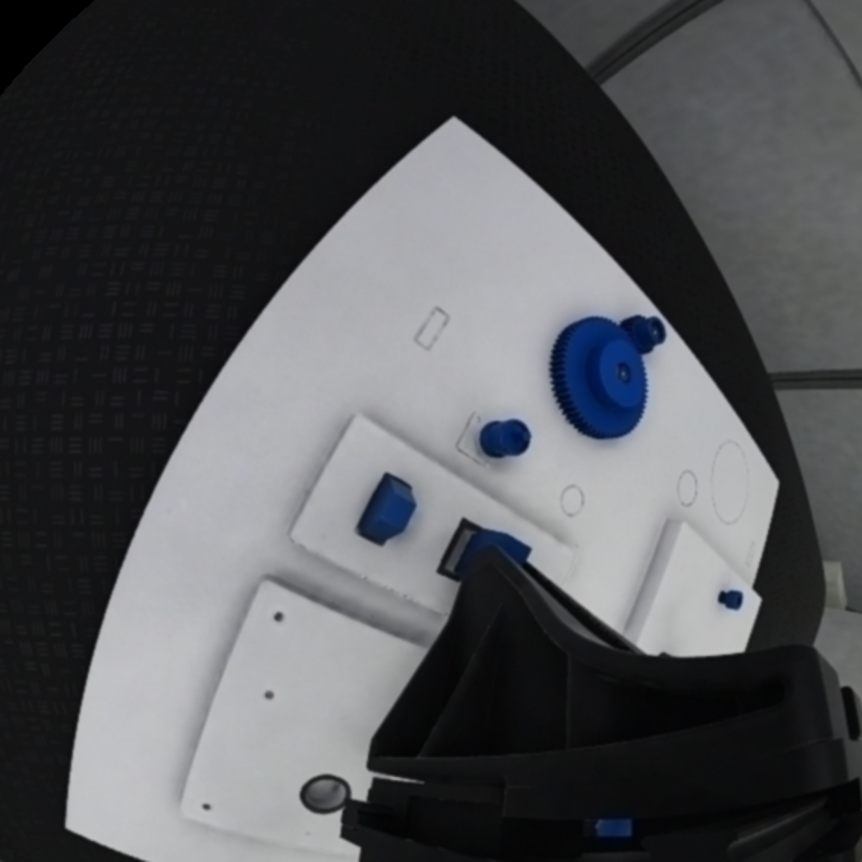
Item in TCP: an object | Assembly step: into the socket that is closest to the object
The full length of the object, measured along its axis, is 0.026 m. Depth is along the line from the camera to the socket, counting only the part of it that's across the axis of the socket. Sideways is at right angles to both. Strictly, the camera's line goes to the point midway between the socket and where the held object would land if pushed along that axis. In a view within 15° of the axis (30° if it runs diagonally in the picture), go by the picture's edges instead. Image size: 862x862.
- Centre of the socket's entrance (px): [465, 552]
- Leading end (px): [470, 556]
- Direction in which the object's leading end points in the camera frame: [-0.50, -0.03, 0.87]
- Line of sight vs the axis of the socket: 29°
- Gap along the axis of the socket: 2.3 mm
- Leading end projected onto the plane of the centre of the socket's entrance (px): [468, 555]
